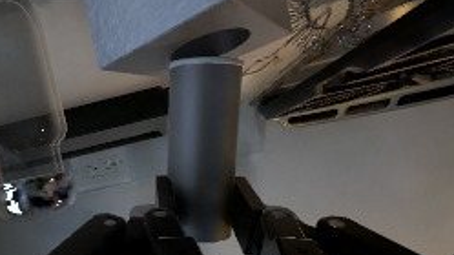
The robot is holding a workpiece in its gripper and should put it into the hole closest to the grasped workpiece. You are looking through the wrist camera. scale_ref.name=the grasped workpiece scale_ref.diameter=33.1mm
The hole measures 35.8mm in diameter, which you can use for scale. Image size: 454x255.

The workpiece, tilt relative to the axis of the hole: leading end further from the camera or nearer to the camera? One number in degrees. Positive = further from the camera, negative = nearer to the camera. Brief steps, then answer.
If it were straight, the workpiece would be seen about 75° from end-on
It's seen about 81° from end-on
Its back end leans 81 - 75 = 6° further from the camera, so its leading end points nearer to the camera
=> -6
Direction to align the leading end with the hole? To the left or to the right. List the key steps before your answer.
Leading end at (205, 63), hole at (209, 47)
Gap along the axis ≈ 6.3 mm
Pushed straight in, it lands at (202, 49)
Its miss has a component of 6.8 px to the left
Scale that way ≈ 2.34 px/mm
Offset = 6.8 / 2.34 = 2.9 mm
=> right
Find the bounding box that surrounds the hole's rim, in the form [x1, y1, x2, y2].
[170, 27, 250, 63]
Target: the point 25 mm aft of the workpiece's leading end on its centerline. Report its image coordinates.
(203, 120)
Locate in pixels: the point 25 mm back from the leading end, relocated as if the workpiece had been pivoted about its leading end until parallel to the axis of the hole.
(217, 118)
